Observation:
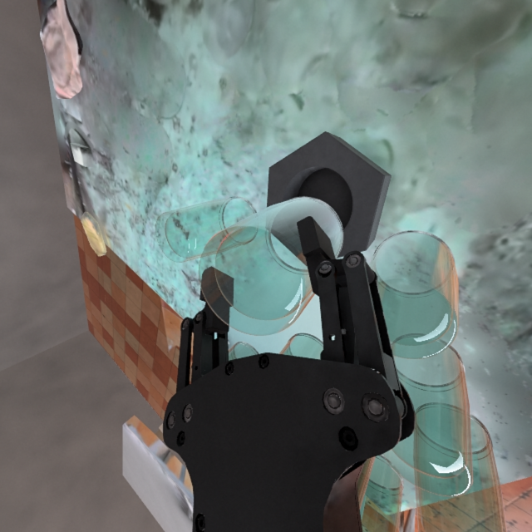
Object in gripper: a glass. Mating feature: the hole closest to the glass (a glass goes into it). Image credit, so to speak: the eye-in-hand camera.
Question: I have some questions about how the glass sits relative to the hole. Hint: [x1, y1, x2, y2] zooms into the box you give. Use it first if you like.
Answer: [150, 80, 450, 380]
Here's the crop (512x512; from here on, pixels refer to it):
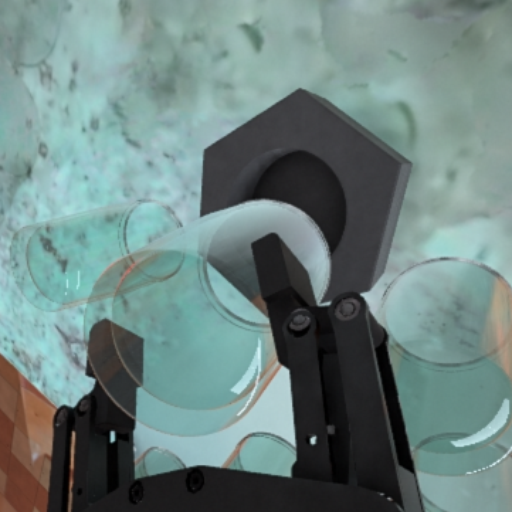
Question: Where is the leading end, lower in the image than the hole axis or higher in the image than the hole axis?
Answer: Lower
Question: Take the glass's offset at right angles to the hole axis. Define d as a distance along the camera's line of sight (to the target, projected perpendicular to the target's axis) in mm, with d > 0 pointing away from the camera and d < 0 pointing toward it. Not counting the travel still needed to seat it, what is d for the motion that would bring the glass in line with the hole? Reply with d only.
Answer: -7.8
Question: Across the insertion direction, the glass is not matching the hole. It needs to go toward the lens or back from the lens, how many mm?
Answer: Toward the lens, 7.8 mm.
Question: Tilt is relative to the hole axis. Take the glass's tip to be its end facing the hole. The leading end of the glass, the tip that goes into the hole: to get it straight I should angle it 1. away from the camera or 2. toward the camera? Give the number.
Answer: 2
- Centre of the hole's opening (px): (281, 216)
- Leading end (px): (263, 266)
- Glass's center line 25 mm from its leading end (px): (250, 277)
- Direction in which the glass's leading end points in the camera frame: [0.37, -0.31, 0.87]
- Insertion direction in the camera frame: [0.54, -0.31, 0.78]
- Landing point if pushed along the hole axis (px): (281, 257)
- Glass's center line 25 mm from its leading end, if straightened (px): (240, 278)
